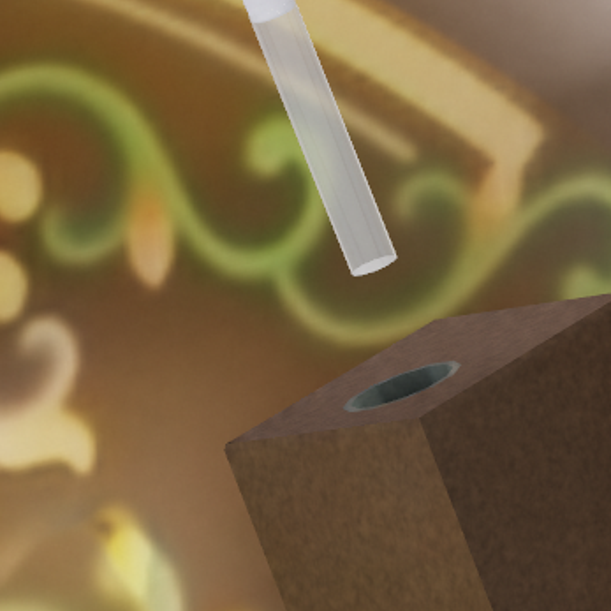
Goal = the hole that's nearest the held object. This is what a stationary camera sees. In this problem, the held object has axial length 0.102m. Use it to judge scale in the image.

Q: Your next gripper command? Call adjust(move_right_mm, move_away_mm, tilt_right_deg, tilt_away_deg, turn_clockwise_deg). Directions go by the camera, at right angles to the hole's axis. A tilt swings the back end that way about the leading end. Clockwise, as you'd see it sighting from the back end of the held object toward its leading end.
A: adjust(-1.8, 9.1, 1, 2, 0)
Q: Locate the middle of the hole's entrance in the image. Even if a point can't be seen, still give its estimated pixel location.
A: (401, 386)
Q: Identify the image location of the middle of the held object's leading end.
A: (374, 265)
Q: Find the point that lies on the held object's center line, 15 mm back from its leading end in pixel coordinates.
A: (319, 126)
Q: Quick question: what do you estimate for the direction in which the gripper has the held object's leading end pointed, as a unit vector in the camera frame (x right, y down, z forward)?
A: [0.36, 0.91, 0.19]
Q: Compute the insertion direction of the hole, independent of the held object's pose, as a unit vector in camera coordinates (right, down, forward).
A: [0.35, 0.92, 0.15]
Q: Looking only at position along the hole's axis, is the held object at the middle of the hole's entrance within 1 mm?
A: No
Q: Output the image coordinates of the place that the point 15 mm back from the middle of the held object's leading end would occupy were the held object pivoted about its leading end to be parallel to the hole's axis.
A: (320, 124)
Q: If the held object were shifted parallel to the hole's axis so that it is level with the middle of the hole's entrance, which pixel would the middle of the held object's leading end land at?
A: (425, 397)
